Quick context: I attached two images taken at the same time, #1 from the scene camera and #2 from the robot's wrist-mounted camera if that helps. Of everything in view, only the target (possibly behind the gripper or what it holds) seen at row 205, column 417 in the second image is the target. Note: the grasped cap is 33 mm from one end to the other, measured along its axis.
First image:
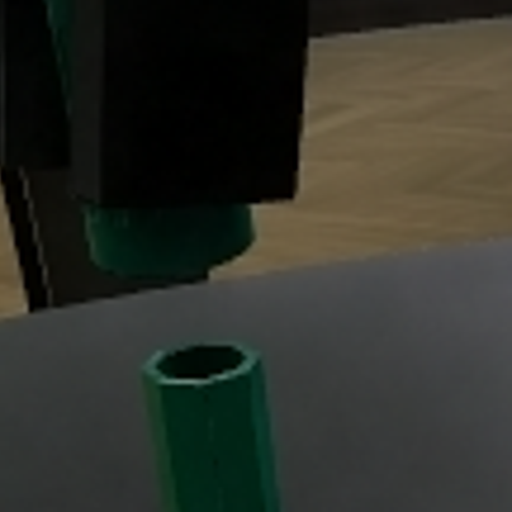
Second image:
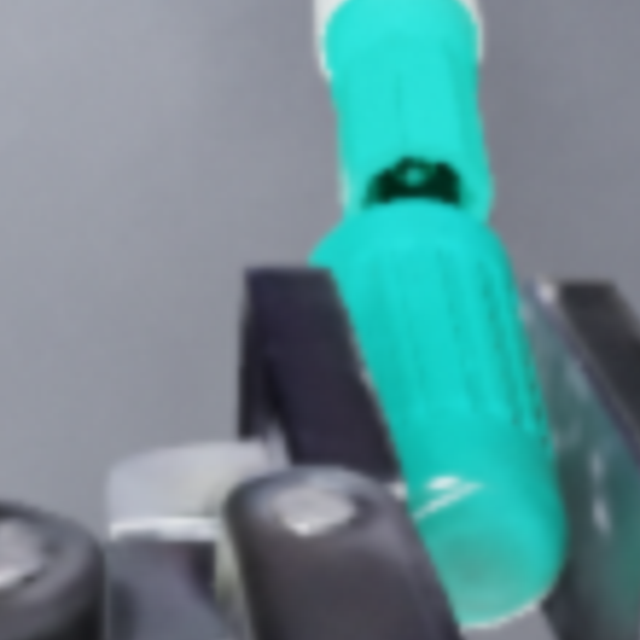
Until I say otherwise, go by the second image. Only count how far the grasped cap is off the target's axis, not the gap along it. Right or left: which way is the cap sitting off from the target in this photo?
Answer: left
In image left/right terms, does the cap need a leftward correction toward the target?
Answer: No
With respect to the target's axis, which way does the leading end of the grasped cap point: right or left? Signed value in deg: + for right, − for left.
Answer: -4
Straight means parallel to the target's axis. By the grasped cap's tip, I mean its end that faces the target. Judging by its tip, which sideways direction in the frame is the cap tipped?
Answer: Left
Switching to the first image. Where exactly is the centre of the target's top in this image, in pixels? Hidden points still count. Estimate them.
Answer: [201, 361]
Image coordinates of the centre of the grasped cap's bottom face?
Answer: [172, 246]
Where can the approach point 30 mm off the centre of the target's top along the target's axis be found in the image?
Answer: [152, 85]
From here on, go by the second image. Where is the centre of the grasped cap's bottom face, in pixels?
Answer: [404, 285]
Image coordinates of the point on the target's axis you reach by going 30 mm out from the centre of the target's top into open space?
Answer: [440, 412]
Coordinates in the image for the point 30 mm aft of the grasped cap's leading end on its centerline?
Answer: [459, 539]
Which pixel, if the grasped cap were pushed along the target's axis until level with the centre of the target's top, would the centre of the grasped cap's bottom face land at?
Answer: [397, 206]
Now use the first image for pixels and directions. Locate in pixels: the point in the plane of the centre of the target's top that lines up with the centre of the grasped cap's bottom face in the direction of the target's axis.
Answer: [190, 358]
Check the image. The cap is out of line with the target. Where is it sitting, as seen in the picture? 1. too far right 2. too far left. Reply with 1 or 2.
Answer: 2
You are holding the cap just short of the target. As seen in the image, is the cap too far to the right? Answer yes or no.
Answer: No
